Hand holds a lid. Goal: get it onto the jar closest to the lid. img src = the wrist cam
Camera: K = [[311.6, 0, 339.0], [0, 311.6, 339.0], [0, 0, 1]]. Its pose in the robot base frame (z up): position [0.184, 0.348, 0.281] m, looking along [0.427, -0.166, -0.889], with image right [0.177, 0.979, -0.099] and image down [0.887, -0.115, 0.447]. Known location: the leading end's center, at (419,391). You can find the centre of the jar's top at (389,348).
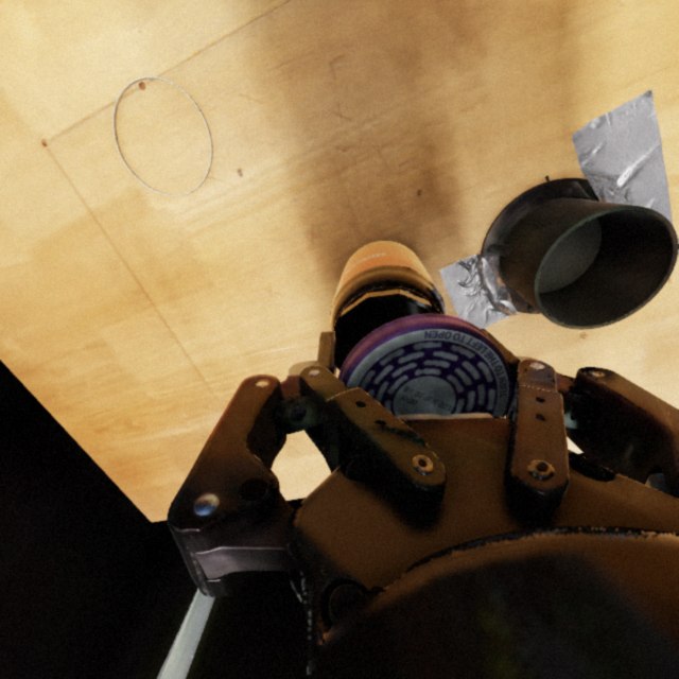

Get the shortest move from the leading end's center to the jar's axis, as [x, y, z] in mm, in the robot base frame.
[0.1, -10.3, 0.0]
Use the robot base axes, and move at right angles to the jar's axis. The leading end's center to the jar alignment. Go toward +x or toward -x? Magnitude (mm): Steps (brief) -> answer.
Move to the right ≈ -10.3 mm, along [-0.04, 1.00, 0.00]
Move further from the camera ≈ -0.3 mm, along [1.00, 0.04, 0.00]
x: -10.3 × -0.04 + -0.3 × 1.0 = 0.1 mm
Answer: +x, 0.1 mm
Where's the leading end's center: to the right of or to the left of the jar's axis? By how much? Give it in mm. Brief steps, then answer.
Leading end at (419,391), jar at (389,348)
Gap along the axis ≈ 38.8 mm
Pushed straight on, it lands at (409,346)
Its miss has a component of 20.4 px to the right
Scale that way ≈ 1.97 px/mm
Offset = 20.4 / 1.97 = 10.4 mm
Answer: right, 10.4 mm
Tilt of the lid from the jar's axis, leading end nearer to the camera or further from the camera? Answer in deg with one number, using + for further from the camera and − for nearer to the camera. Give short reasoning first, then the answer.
Leading end at (419,391)
10 mm back along its center line: (425,406)
If it were straight, that would be at (422,407)
The difference has a component of 0.3 px nearer to the camera
At about 2.13 px/mm, that's 0.3 / 2.13 = 0.1 mm
Its back end leans asin(0.1 / 10) = 1° that way, so its leading end points further from the camera
Answer: 1
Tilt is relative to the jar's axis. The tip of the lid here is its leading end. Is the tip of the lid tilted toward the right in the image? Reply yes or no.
no
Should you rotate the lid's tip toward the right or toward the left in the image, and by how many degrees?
Toward the right, 7°
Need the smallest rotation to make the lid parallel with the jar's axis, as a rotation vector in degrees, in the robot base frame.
[7, 1, 0]
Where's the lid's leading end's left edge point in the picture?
(338,406)
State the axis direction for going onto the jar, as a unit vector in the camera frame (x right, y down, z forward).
[0.10, -0.45, 0.89]
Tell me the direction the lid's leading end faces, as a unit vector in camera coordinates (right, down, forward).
[-0.01, -0.41, 0.91]
